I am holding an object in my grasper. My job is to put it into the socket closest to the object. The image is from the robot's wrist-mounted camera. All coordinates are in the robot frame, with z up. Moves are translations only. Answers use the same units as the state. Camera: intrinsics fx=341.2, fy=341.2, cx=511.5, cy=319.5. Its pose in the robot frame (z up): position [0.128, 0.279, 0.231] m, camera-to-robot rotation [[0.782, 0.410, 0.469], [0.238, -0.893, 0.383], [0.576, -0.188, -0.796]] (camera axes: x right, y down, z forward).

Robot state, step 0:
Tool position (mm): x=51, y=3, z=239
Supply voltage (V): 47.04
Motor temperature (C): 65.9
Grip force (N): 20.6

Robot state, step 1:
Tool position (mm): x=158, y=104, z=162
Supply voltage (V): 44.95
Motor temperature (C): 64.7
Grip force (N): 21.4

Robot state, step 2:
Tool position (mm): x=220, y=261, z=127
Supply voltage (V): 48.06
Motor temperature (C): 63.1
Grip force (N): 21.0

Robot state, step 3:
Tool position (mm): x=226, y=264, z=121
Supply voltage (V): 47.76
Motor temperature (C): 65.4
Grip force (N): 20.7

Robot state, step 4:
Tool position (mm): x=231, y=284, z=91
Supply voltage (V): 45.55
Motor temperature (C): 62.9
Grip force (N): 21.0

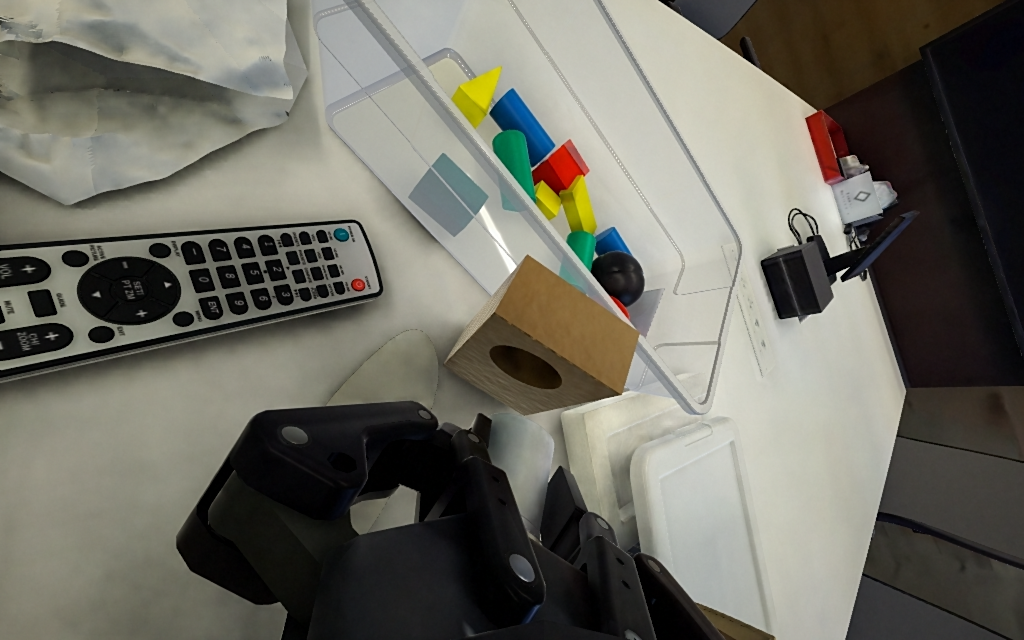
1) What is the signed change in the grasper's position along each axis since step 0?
x=180, y=281, z=-148

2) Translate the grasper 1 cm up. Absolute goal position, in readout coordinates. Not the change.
x=231, y=284, z=101
